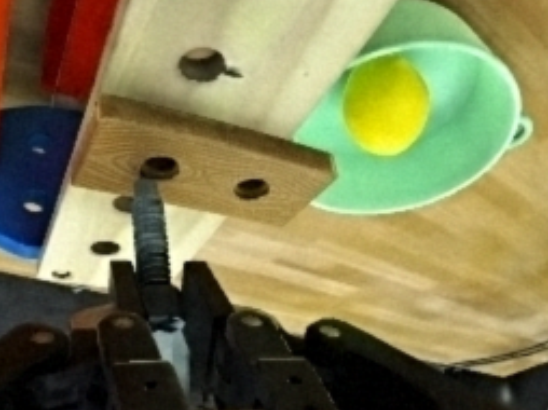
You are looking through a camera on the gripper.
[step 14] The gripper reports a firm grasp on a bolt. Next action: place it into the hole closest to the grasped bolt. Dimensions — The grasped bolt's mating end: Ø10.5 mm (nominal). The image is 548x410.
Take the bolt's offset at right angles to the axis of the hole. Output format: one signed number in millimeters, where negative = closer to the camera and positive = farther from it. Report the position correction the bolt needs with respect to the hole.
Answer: -5.8

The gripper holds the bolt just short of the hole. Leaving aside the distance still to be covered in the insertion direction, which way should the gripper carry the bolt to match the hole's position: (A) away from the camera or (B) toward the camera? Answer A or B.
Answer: B

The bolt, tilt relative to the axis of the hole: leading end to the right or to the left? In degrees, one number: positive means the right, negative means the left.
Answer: -3

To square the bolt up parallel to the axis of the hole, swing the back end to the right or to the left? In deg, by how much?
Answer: 3 degrees left
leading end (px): x=145, y=184
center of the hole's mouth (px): x=159, y=169
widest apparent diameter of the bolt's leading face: 24 px
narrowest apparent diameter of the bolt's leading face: 14 px
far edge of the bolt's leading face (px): x=145, y=190
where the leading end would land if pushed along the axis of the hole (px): x=145, y=179
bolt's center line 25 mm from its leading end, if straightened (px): x=146, y=248
